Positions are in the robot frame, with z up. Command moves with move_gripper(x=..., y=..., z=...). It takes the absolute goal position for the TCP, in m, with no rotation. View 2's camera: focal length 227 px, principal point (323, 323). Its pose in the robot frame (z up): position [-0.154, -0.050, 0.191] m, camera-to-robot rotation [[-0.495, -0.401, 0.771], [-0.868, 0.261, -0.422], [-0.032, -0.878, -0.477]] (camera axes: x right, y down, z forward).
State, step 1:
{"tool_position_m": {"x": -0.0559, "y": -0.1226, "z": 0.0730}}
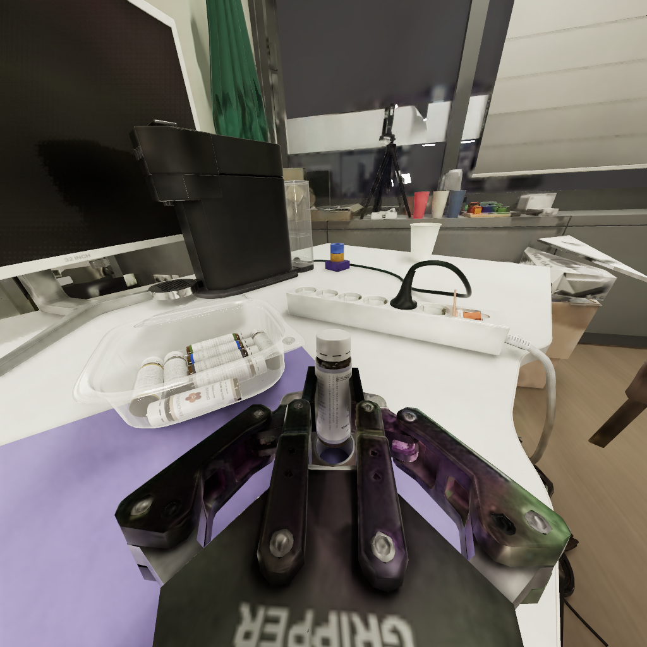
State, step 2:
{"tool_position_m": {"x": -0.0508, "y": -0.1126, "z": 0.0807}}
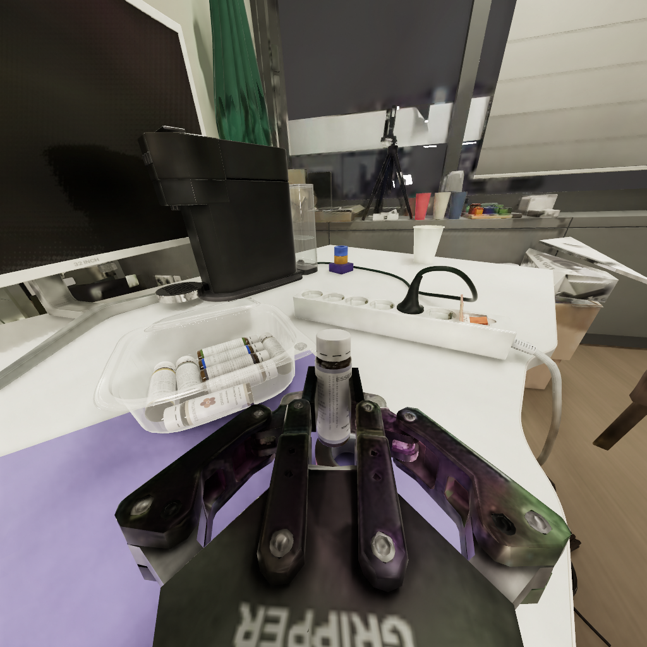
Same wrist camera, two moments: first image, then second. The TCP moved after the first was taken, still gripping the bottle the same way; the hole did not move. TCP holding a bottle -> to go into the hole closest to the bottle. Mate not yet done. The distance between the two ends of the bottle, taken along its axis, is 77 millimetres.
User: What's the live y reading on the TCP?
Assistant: -0.1126 m
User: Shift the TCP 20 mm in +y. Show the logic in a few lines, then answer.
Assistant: Now at {"x": -0.0508, "y": -0.1126, "z": 0.0807}
Move by {"x": 0.0000, "y": 0.0200, "z": 0.0000}
x: -0.0508 + 0.0000 = -0.0508
y: -0.1126 + 0.0200 = -0.0926
z: 0.0807 + 0.0000 = 0.0807
Answer: move_gripper(x=-0.0508, y=-0.0926, z=0.0807)
